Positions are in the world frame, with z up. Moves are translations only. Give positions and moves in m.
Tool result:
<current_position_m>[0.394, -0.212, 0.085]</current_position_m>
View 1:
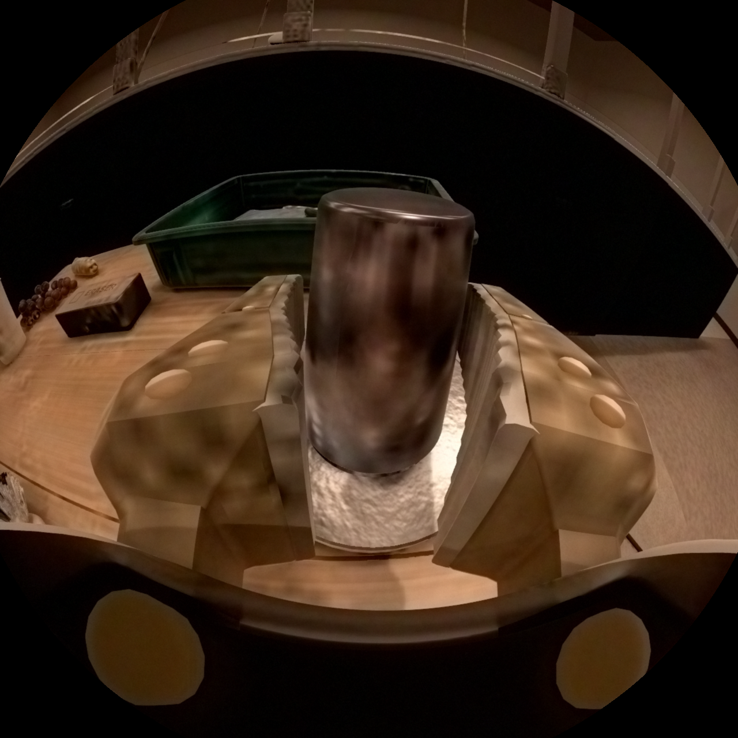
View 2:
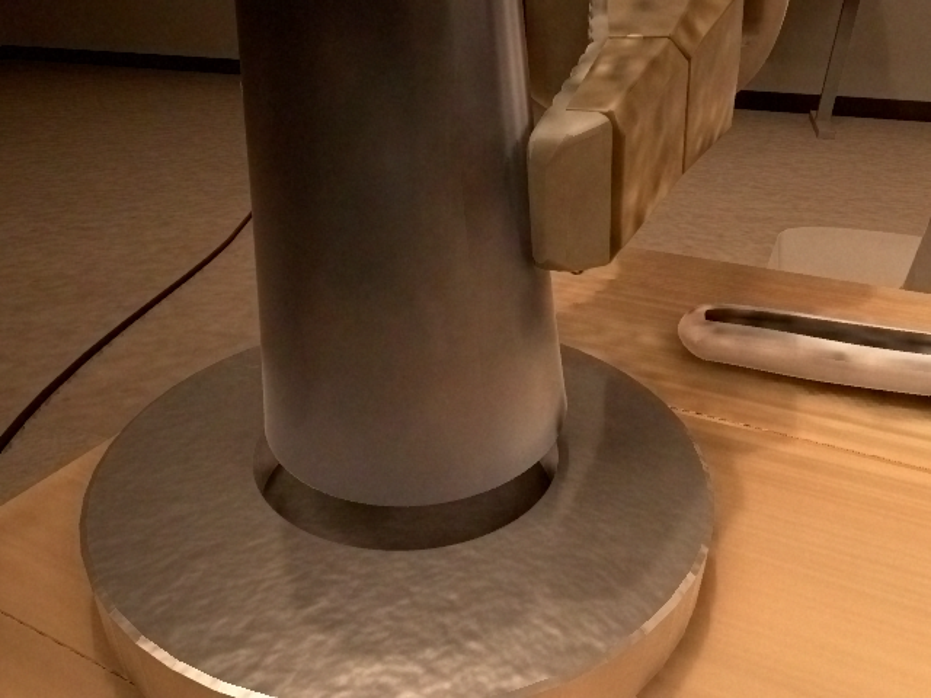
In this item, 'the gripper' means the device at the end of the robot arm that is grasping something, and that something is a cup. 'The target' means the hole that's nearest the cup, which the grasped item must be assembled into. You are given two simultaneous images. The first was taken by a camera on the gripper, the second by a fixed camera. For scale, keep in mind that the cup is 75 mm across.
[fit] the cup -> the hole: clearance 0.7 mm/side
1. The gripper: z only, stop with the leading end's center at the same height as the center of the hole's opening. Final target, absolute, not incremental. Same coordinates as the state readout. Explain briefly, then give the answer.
Now at [0.394, -0.212, 0.085]
Move by [0.000, 0.000, -0.010]
x: 0.394 + 0.000 = 0.394
y: -0.212 + 0.000 = -0.212
z: 0.085 - 0.010 = 0.075
Final answer: [0.394, -0.212, 0.075]
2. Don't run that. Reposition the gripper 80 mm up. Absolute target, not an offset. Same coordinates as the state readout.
[0.394, -0.212, 0.165]
